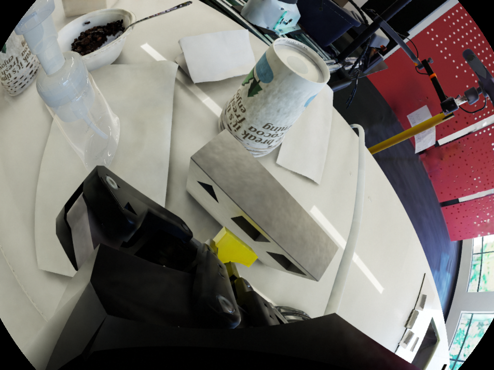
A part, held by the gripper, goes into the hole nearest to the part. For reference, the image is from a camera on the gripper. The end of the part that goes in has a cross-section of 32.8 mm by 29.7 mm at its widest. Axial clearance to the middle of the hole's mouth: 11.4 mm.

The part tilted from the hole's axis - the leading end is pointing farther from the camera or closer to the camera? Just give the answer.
Closer
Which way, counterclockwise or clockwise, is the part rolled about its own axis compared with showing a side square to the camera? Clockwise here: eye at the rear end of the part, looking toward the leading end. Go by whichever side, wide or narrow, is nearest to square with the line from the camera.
Clockwise
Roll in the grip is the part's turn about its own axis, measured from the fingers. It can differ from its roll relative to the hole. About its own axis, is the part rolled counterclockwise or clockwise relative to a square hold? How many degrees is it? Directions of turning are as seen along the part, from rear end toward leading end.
1° counterclockwise
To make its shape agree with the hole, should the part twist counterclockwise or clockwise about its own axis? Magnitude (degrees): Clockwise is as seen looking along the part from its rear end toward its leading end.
1° clockwise
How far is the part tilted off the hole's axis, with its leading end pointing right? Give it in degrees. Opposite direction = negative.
0
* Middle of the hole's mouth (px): (249, 229)
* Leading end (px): (240, 240)
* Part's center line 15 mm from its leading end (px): (227, 254)
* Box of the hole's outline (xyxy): [230, 214, 271, 242]
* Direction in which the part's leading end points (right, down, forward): [0.65, -0.75, 0.14]
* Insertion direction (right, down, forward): [0.63, -0.66, 0.40]
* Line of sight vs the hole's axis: 76°
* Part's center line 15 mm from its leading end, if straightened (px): (227, 254)
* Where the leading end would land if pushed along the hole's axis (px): (249, 229)
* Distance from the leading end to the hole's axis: 2.0 mm
